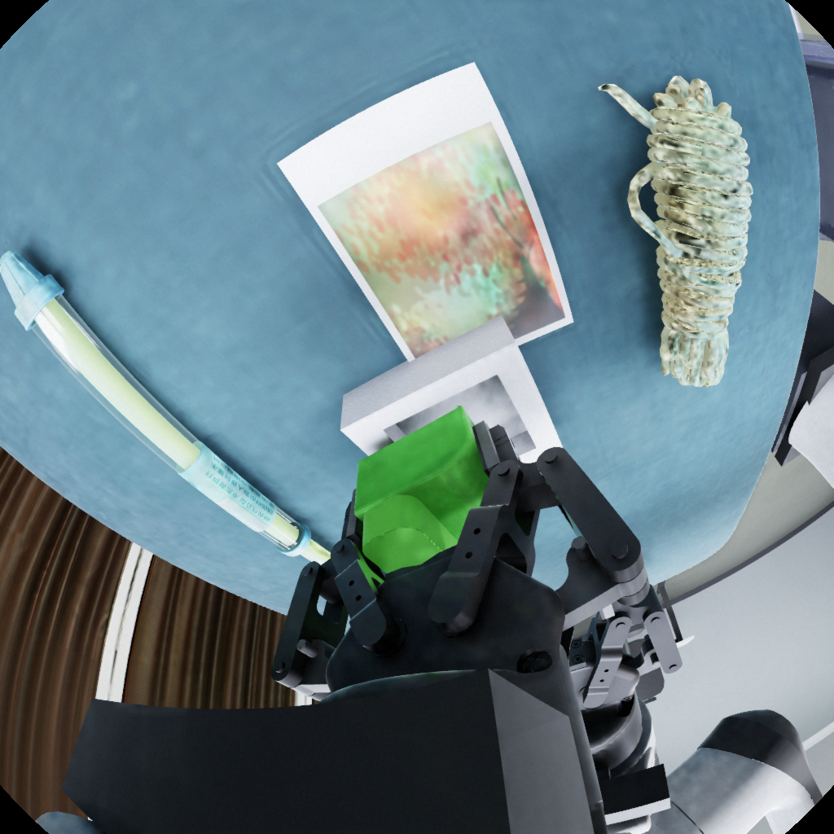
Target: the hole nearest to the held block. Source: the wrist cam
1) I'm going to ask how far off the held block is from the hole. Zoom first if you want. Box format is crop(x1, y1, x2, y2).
crop(310, 290, 690, 670)
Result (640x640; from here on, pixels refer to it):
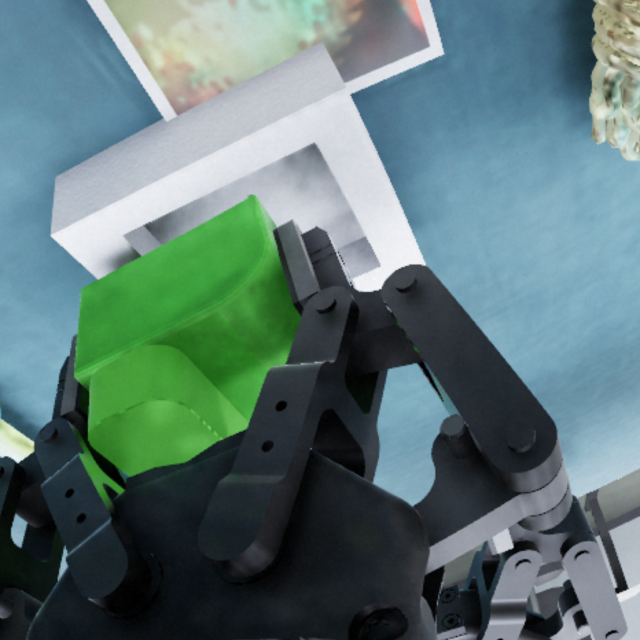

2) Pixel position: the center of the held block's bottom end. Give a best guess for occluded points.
(215, 308)

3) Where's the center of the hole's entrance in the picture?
(261, 252)

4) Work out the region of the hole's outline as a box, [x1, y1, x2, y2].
[121, 141, 381, 334]

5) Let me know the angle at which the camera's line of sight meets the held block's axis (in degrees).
41.3

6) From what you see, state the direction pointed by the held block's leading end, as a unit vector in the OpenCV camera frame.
[-0.06, -0.53, 0.84]

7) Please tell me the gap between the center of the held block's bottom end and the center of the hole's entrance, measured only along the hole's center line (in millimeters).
13.5

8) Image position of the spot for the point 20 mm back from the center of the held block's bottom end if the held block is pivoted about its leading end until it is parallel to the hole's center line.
(222, 359)

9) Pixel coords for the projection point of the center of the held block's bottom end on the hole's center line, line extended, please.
(268, 283)

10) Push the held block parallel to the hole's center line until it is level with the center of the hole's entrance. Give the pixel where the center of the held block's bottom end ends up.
(210, 276)

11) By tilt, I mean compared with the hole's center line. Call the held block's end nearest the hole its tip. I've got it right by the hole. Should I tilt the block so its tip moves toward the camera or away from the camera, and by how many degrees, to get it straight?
Tip toward the camera, 11.3°

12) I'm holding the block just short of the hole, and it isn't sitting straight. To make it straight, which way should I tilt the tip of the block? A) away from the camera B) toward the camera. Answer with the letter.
B

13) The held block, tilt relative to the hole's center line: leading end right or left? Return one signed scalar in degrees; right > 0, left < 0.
-1.2

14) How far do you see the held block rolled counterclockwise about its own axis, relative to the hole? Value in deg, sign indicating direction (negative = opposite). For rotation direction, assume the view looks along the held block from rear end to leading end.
1.0

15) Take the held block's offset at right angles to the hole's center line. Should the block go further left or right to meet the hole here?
right

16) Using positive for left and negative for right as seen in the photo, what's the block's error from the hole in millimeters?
+18.2 mm

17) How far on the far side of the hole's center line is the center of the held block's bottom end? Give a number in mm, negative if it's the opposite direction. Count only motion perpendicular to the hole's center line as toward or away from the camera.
7.3

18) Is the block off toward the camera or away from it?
away
